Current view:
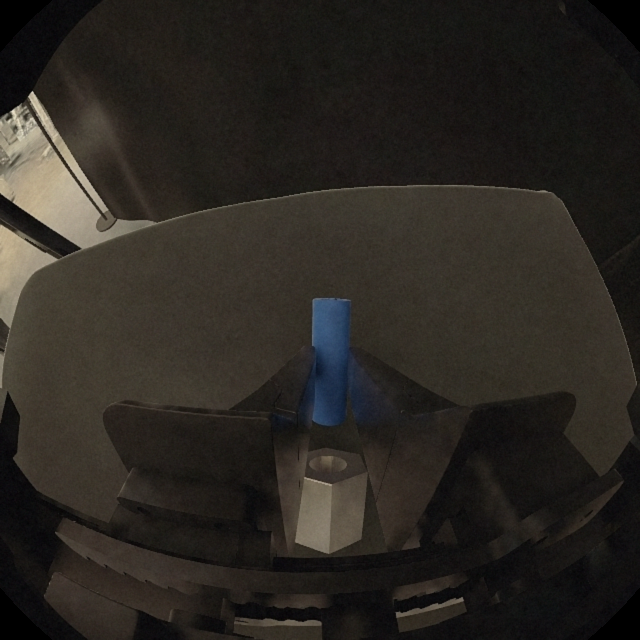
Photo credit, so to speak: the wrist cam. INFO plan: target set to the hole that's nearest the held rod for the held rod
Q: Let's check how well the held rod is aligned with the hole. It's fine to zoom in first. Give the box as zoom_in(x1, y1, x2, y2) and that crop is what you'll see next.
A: zoom_in(210, 260, 450, 500)
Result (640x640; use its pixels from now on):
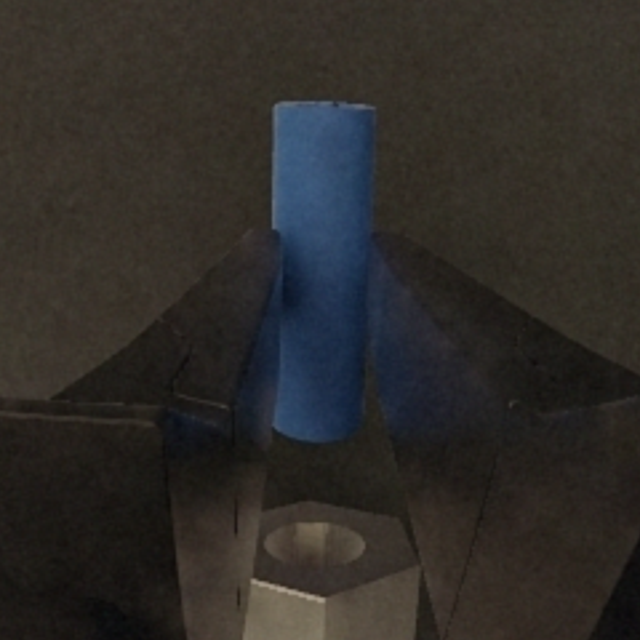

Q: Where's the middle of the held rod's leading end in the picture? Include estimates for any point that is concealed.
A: [317, 426]

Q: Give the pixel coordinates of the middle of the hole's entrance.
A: [315, 543]

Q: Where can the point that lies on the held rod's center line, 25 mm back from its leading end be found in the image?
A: [321, 277]

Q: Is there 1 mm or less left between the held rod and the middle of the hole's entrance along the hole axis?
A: no

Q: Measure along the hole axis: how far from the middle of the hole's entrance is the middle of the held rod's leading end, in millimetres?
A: 21.0 mm

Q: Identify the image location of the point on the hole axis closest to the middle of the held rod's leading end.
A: [318, 427]

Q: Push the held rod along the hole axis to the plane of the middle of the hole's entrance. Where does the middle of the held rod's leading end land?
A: [314, 541]

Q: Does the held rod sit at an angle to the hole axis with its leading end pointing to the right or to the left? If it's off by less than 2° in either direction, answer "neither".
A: neither

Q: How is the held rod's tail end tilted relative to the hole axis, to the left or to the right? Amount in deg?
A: 0.4° right

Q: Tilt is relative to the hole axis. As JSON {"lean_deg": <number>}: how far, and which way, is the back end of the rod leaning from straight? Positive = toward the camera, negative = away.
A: {"lean_deg": 9.4}

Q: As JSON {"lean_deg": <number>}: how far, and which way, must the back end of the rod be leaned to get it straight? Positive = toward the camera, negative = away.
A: {"lean_deg": -9.4}

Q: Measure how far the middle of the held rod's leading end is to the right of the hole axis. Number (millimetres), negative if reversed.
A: -0.2
